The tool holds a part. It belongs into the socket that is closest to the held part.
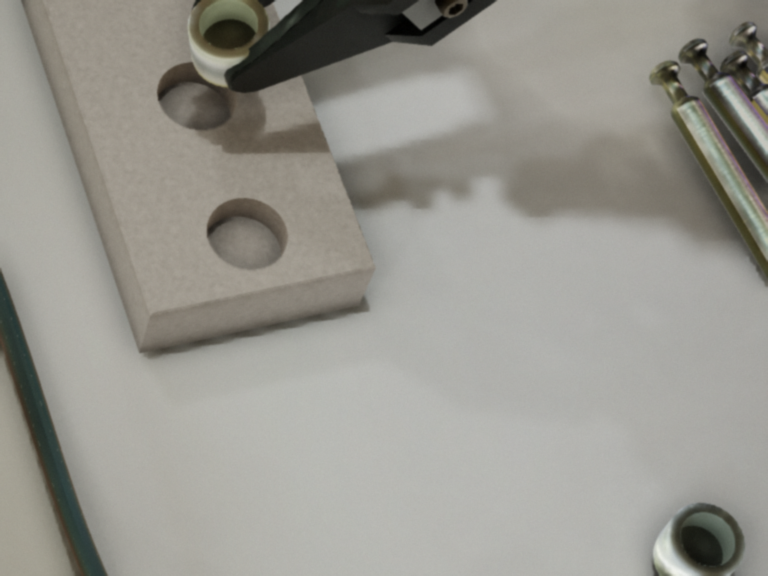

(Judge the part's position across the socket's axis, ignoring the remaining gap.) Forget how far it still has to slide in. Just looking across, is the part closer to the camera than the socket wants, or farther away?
closer
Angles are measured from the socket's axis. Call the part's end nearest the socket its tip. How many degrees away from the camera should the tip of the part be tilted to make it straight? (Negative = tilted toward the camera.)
-4°
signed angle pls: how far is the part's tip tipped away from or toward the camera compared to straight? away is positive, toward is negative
+4°
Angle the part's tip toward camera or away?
toward
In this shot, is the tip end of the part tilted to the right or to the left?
It's tilted to the right.
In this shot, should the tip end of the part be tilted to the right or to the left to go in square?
It should be tilted to the left.
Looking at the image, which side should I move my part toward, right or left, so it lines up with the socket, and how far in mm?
Left, 4.2 mm
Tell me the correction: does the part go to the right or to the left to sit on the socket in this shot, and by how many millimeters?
To the left, 4.2 millimeters
